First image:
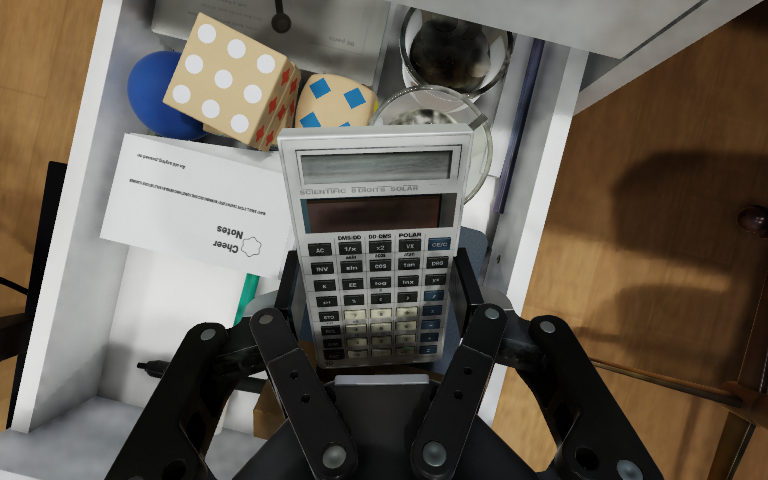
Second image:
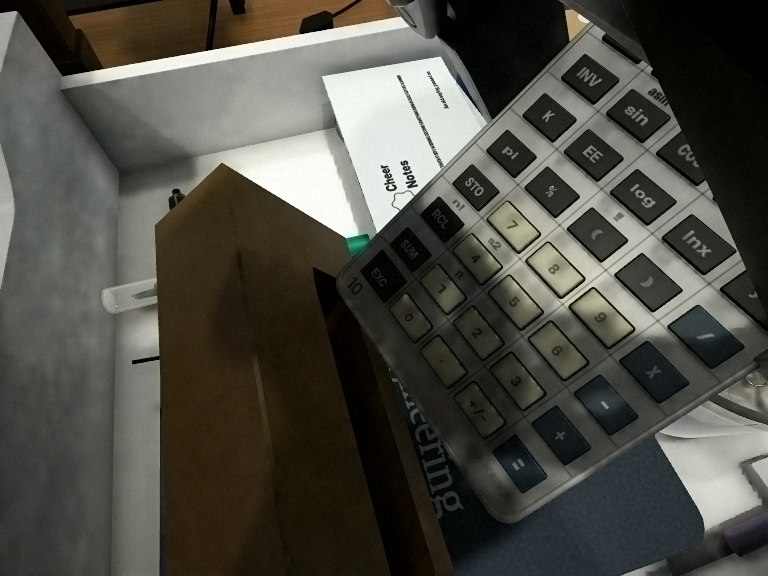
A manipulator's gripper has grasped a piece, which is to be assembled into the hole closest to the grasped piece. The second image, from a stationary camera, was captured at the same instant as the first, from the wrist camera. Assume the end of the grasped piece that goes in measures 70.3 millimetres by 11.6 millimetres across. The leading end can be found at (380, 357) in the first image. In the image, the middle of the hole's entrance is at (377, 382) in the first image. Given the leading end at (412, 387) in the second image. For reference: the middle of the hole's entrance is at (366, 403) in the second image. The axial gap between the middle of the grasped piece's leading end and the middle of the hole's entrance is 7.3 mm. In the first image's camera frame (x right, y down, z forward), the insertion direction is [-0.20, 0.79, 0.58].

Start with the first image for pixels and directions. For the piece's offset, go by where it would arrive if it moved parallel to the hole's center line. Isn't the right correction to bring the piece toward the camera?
Yes
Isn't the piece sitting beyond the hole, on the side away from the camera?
Yes
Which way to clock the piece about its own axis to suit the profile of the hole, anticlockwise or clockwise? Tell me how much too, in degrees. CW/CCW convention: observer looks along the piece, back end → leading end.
Clockwise, 12°
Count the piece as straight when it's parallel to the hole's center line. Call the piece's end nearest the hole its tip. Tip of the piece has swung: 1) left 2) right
2
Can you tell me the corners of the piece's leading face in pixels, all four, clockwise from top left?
(321, 353), (435, 346), (439, 361), (320, 369)
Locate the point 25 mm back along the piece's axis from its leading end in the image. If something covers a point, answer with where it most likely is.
(379, 329)
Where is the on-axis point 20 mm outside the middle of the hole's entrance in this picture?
(384, 361)
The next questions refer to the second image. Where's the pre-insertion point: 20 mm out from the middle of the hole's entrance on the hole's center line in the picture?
(438, 366)
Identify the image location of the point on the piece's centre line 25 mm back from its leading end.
(490, 323)
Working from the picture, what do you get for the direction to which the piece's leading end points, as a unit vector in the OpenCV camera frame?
[-0.70, 0.66, 0.28]
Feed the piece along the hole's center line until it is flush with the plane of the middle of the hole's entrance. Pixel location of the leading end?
(389, 399)
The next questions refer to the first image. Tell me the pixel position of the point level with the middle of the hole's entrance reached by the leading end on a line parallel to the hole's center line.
(377, 365)
